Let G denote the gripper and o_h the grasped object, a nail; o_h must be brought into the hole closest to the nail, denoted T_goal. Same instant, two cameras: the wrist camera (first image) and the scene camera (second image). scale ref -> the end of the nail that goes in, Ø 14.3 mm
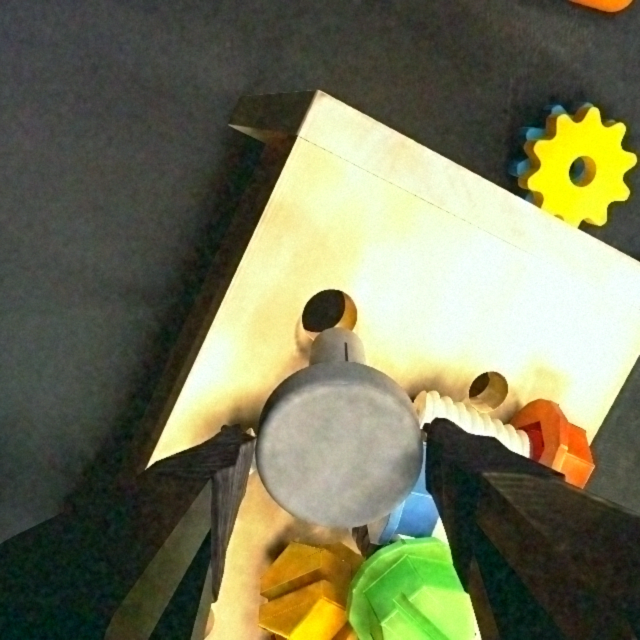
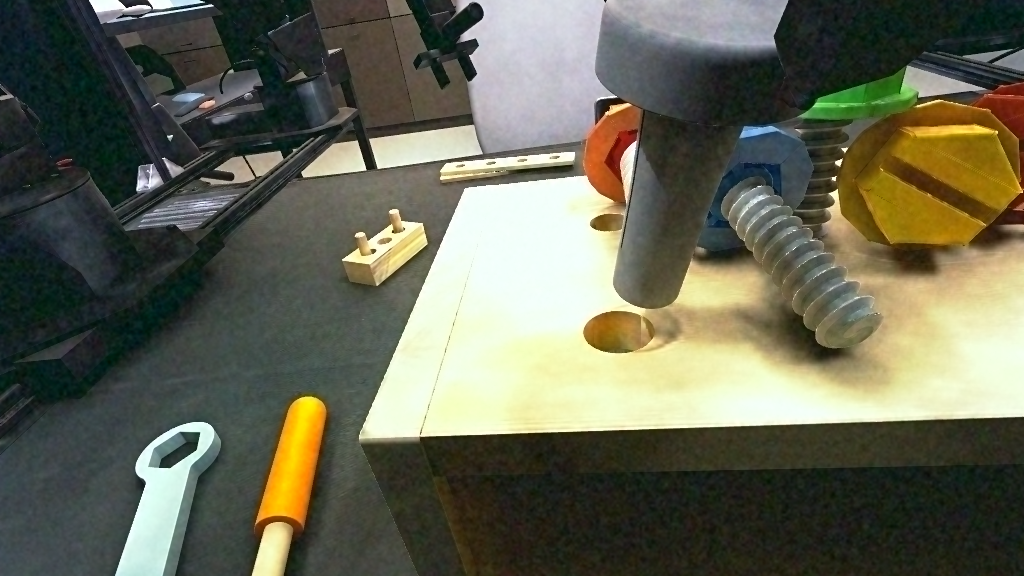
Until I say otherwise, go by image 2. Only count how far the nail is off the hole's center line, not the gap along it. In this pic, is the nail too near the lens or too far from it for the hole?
Too far
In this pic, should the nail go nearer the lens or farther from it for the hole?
Nearer
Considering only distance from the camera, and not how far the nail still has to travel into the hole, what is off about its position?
It is too far from the camera
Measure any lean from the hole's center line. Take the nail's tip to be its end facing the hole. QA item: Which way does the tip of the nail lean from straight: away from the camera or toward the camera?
The tip leans 11.3° away from the camera.
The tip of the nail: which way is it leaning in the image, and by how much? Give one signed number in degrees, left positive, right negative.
10.8°
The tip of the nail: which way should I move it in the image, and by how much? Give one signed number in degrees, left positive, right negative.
-10.8°
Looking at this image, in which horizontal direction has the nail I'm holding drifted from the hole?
To the right.
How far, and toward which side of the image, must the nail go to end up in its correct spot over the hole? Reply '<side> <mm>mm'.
left 6mm
